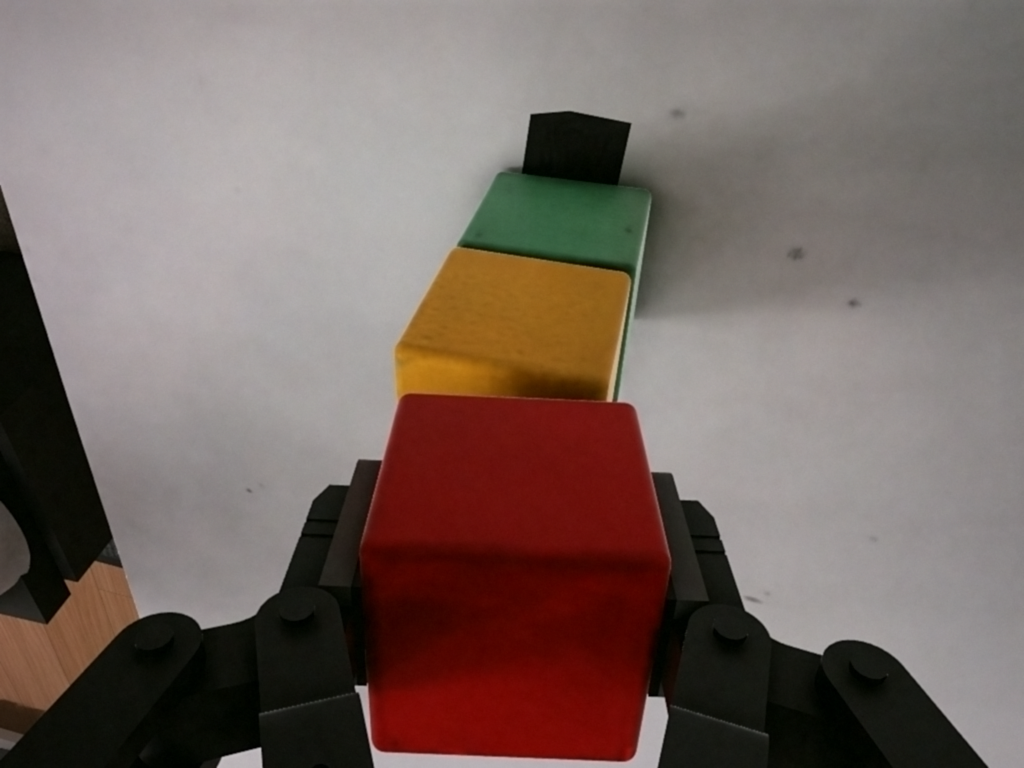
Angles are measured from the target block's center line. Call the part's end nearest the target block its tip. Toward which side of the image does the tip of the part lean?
Left
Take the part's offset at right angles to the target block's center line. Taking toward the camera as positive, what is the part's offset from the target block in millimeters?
4.3 mm
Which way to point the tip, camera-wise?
Toward the camera.
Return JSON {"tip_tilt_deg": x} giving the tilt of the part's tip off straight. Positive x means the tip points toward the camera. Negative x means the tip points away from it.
{"tip_tilt_deg": -12}
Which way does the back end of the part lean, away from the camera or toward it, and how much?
Toward the camera, 12 degrees.
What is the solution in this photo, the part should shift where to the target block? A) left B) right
A
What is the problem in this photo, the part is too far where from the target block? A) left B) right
B
